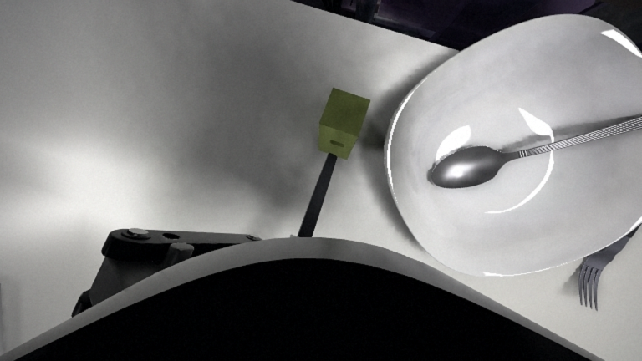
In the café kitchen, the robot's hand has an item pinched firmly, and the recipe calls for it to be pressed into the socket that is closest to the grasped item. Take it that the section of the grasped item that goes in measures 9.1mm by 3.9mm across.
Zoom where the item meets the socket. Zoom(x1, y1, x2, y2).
zoom(290, 110, 390, 210)
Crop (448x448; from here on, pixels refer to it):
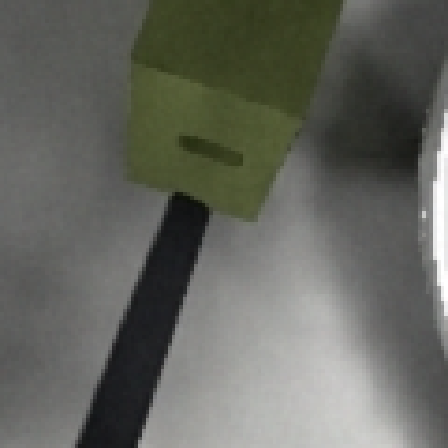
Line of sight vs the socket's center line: 67°
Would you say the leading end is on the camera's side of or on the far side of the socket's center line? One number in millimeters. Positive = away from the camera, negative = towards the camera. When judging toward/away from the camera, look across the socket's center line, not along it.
0.1
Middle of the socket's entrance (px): [210, 150]
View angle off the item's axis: 64°
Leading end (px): [192, 198]
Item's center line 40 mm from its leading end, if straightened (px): [123, 392]
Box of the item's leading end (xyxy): [171, 187, 213, 209]
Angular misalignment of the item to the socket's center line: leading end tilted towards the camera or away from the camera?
Away
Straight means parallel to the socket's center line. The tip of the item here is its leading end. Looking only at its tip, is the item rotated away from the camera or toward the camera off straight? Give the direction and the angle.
Away from the camera, 5°
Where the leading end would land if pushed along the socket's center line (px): [210, 150]
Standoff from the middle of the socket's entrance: 10.6 mm
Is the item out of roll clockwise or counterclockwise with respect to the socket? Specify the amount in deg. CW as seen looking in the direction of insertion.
Unclear from this view: somewhere between 24° clockwise and 14° counterclockwise. A closer look or another angle would help.
